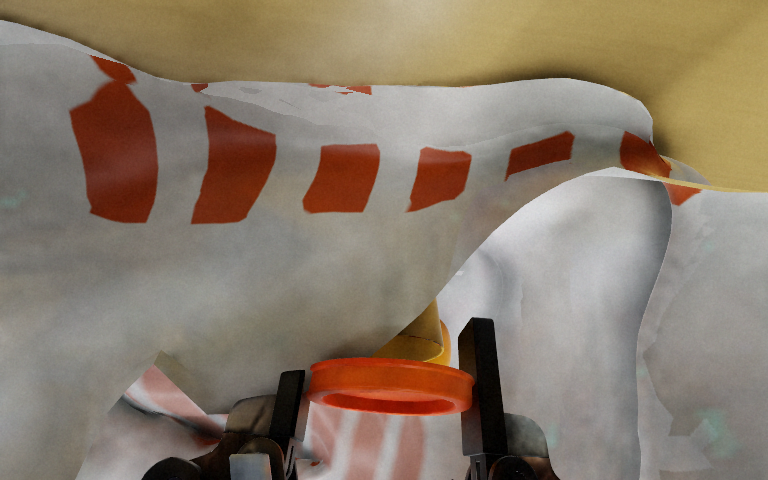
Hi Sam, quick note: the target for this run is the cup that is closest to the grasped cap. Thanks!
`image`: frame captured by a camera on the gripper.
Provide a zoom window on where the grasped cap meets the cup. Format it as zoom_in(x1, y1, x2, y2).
zoom_in(260, 150, 590, 480)
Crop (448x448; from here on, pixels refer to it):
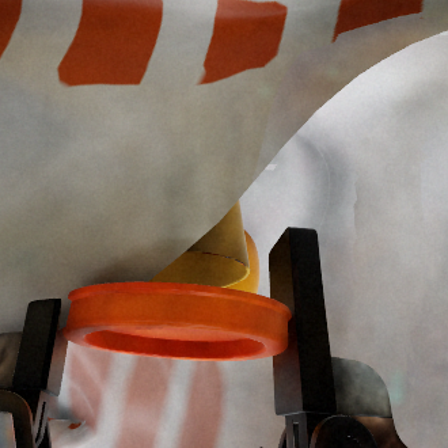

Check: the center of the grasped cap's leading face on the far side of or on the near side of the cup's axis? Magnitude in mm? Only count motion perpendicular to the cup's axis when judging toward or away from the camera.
17.7 mm to the near side

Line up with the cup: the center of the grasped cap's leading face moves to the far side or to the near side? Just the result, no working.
far side

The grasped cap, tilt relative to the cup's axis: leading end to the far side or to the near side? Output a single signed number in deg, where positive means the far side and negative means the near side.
0

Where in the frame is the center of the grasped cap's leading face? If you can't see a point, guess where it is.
(176, 309)

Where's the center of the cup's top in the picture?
(166, 276)

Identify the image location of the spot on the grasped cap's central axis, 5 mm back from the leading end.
(175, 332)

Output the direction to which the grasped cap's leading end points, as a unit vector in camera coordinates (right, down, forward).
[0.04, -0.85, 0.53]

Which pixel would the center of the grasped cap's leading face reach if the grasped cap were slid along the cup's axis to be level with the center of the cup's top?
(174, 256)

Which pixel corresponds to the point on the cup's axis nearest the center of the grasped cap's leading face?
(167, 323)

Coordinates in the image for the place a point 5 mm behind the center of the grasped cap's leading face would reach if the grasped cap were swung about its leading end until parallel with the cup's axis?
(176, 332)
